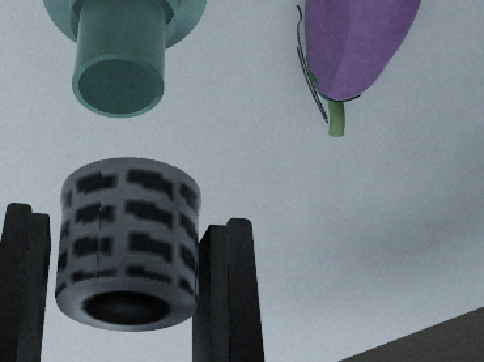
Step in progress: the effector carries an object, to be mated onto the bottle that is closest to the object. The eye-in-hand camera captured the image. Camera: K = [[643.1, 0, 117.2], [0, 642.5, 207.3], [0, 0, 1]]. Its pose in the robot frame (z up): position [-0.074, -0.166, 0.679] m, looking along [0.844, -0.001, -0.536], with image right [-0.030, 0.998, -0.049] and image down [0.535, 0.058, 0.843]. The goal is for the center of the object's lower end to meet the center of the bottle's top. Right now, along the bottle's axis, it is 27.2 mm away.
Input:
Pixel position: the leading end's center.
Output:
[130, 198]
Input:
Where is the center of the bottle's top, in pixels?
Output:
[117, 88]
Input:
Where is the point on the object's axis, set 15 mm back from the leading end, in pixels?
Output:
[127, 267]
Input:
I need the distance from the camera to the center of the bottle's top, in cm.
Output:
14.2 cm
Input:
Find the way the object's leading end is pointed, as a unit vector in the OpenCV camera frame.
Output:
[0.05, -0.85, 0.52]
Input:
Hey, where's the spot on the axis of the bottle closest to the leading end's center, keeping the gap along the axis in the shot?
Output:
[111, 192]
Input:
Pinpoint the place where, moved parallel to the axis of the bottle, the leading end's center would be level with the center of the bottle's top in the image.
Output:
[135, 94]
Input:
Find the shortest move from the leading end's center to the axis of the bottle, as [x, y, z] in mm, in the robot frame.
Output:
[-1.6, -3.9, 0.0]
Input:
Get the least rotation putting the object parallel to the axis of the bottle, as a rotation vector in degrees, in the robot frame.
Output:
[0, -1, 0]
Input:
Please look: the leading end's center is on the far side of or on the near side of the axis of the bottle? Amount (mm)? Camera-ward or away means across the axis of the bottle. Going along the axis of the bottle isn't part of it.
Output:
1.6 mm to the far side
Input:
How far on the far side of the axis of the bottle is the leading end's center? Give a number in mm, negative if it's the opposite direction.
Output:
1.6
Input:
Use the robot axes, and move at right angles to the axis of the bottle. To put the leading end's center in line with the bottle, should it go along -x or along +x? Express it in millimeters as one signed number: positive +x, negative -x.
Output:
-1.6
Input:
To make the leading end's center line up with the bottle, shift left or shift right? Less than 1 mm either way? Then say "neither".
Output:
Left
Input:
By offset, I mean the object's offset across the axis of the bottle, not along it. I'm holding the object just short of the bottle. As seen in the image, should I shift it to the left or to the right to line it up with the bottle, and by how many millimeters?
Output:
To the left, 3.9 mm
